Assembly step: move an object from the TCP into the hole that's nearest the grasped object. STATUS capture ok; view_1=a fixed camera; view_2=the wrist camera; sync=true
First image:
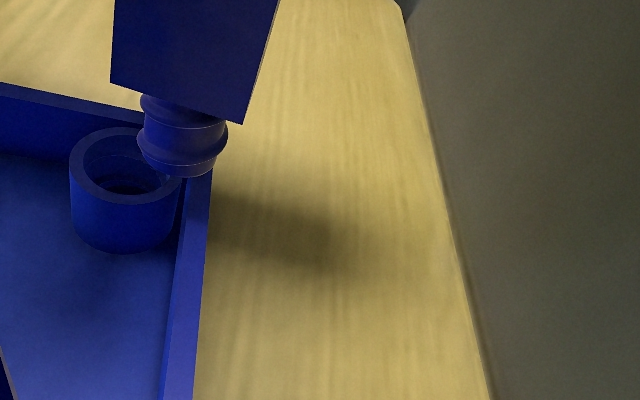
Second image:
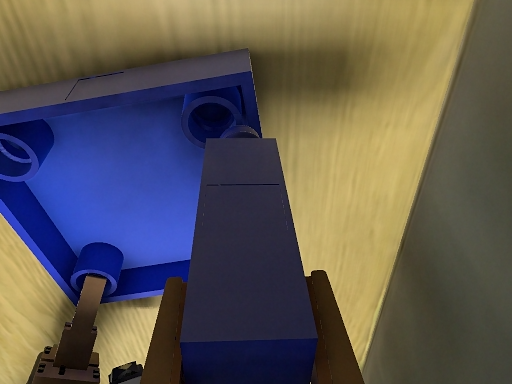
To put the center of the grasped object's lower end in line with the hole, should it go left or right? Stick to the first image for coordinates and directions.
left

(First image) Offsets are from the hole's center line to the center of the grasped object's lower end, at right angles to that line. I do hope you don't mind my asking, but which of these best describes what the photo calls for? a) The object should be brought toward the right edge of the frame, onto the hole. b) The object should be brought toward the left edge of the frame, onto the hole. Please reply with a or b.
b

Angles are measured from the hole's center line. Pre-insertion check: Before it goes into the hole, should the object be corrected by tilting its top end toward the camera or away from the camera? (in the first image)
Its top end should be tilted 7° toward the camera.

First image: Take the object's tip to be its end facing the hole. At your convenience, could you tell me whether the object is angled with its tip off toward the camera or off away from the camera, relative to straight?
Toward

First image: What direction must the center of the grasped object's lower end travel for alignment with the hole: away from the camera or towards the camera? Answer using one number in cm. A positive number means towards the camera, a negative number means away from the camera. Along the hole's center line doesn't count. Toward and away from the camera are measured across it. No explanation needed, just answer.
-0.62

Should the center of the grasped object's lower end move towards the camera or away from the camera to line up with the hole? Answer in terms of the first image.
away
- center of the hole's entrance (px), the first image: [129, 163]
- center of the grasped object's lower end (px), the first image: [179, 154]
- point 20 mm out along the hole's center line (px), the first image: [133, 112]
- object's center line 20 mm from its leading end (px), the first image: [190, 92]
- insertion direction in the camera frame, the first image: [-0.35, 0.63, 0.69]
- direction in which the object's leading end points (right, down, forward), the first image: [-0.34, 0.71, 0.61]
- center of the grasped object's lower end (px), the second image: [240, 142]
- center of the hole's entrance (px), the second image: [211, 124]
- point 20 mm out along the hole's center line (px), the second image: [210, 145]
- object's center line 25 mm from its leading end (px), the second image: [241, 168]
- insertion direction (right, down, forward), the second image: [-0.06, -0.64, 0.76]
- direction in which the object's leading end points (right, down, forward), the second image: [-0.05, -0.55, 0.83]
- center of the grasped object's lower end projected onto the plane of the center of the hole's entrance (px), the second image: [239, 129]
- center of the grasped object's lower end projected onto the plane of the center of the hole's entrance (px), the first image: [173, 185]

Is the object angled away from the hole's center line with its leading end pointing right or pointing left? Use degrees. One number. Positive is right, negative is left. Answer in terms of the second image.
1

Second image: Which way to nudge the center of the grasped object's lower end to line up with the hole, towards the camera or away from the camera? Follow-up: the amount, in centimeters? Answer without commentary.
0.29 cm towards

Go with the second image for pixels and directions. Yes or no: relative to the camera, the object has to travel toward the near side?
Yes

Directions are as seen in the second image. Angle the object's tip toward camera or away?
toward
